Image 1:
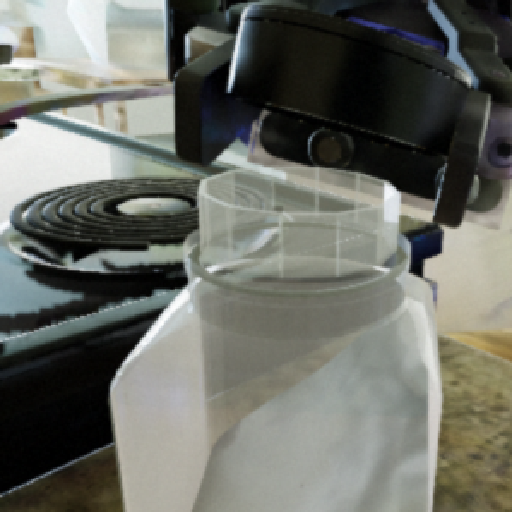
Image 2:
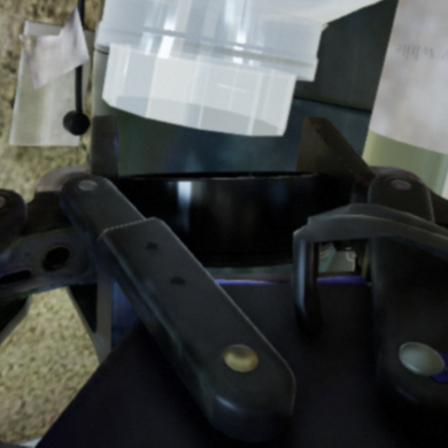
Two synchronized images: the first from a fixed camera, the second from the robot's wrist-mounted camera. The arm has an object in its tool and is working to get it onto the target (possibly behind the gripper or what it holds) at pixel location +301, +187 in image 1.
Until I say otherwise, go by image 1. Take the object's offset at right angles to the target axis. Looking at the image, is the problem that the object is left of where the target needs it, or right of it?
It's right of it.
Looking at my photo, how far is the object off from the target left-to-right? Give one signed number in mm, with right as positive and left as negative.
+10 mm
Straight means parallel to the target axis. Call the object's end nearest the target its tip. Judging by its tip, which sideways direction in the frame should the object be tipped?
Right
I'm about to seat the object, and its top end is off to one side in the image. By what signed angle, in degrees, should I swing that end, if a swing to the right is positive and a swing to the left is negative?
-13°
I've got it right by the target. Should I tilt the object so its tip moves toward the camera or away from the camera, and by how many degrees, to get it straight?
Tip away from the camera, 11°
